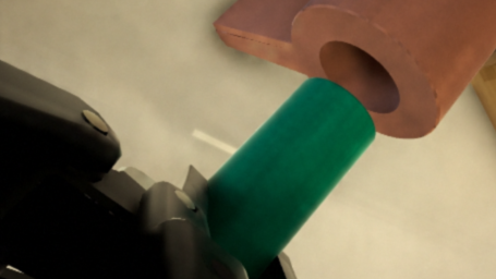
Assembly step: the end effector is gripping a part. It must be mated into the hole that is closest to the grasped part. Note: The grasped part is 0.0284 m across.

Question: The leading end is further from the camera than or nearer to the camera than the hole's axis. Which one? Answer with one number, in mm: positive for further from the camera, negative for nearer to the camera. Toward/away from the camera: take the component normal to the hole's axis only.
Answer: -3.8
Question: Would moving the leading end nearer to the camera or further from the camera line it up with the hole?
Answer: further
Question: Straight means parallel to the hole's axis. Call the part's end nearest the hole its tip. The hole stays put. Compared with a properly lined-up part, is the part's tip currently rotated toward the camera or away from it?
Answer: The tip is rotated 3° away from the camera.
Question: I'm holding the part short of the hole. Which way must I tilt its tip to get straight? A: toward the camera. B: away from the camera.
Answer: A
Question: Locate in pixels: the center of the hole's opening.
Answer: [357, 78]
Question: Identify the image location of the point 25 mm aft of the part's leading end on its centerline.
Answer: [286, 168]
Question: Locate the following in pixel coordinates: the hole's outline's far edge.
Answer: [343, 95]
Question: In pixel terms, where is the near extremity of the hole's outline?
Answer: [374, 58]
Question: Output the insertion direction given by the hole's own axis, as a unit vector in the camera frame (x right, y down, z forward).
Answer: [0.65, -0.71, 0.27]
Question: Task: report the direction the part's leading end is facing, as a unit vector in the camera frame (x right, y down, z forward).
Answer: [0.65, -0.68, 0.33]
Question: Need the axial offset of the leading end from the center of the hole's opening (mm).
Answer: 14.9
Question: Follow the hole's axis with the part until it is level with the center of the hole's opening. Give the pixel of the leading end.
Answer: [366, 78]
